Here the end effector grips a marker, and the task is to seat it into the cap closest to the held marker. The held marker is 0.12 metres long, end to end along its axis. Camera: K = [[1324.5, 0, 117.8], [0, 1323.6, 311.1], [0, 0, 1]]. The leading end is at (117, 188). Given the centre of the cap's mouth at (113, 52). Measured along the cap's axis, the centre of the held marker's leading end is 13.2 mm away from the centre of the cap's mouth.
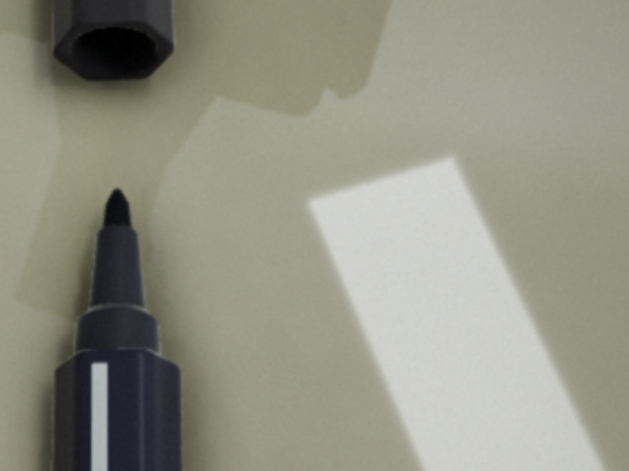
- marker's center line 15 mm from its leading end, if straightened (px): (120, 340)
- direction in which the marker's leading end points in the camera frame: [0.00, -0.92, 0.38]
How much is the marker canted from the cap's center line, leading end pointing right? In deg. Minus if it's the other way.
1
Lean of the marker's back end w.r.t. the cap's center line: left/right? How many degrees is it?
1 degree left
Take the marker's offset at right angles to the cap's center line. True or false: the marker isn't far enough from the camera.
False
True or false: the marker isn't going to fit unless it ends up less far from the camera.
True
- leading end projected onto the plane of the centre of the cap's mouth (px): (114, 66)
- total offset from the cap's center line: 2 mm
